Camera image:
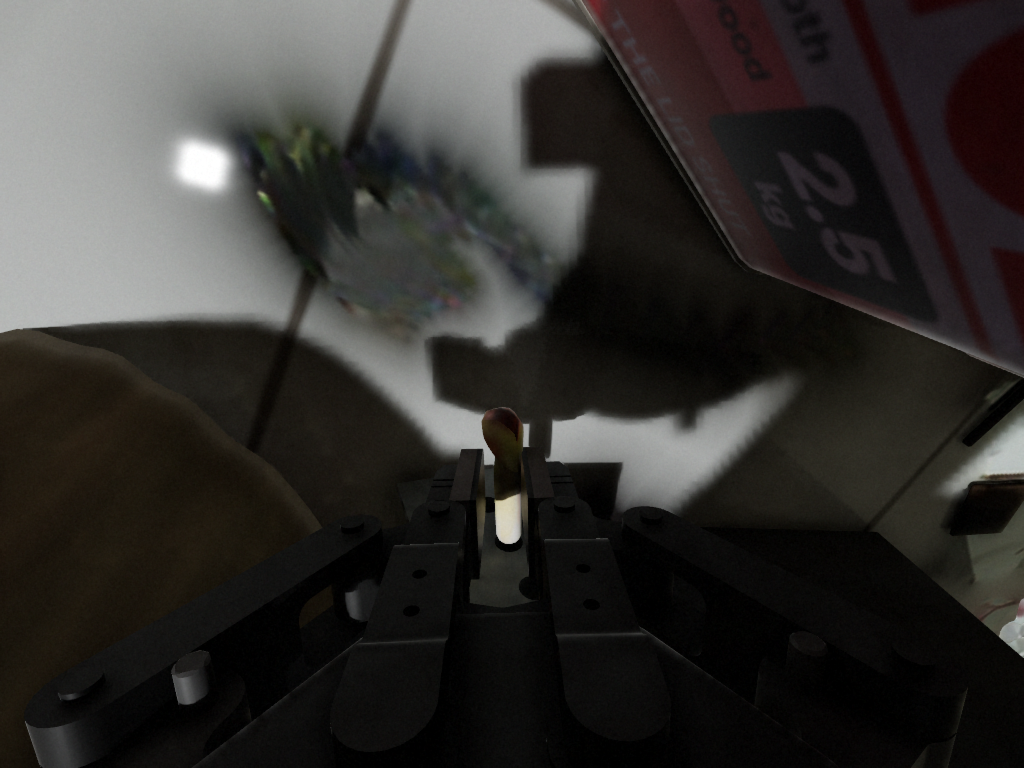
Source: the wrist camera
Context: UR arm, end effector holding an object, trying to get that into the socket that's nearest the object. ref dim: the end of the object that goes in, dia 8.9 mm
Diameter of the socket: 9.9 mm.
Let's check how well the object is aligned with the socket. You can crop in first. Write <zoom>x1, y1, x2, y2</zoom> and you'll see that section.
<zoom>450, 440, 590, 580</zoom>
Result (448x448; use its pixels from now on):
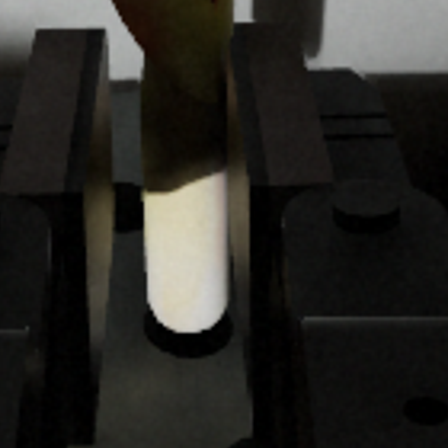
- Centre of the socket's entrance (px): (187, 325)
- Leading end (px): (189, 305)
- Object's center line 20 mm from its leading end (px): (185, 179)
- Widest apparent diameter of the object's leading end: 79 px
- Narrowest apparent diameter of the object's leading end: 64 px
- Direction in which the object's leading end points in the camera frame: [0.02, 0.82, 0.58]
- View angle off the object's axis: 38 degrees
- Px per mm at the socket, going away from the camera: 6.3
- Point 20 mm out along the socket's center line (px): (203, 176)
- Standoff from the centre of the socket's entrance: 2 mm
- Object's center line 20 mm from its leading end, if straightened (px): (204, 154)
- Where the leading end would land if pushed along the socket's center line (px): (187, 322)

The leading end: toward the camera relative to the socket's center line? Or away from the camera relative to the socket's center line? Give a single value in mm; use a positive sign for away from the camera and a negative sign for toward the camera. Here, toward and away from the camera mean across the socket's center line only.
+1

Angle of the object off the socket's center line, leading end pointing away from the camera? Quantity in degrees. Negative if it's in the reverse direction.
+12

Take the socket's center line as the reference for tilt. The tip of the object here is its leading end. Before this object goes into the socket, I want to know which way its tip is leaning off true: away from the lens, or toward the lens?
Away from the lens

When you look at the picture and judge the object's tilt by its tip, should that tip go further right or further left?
The tip should go further left.

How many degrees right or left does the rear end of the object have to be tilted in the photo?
5° right.
